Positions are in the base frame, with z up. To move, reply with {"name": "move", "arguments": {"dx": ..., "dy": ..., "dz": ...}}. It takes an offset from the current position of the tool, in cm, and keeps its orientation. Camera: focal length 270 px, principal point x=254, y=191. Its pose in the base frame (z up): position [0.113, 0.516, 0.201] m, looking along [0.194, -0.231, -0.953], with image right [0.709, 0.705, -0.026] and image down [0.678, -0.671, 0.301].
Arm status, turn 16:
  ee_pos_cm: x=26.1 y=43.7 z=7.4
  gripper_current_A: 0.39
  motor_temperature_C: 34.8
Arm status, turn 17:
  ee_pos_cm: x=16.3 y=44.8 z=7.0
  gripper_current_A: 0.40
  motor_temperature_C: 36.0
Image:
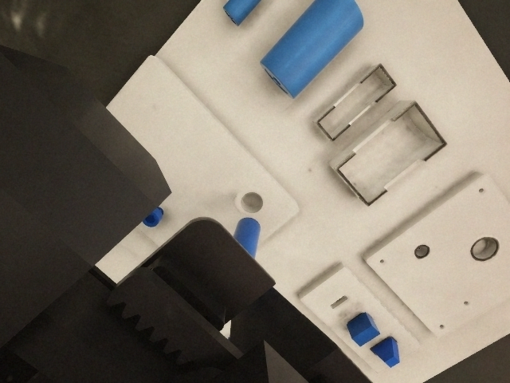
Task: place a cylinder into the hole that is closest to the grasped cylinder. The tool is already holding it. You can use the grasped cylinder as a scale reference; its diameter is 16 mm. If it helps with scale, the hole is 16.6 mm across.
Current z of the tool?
7.0

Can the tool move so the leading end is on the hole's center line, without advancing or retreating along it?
{"name": "move", "arguments": {"dx": -0.4, "dy": 0.5, "dz": 0.0}}

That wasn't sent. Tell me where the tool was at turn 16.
x=26.1 y=43.7 z=7.4
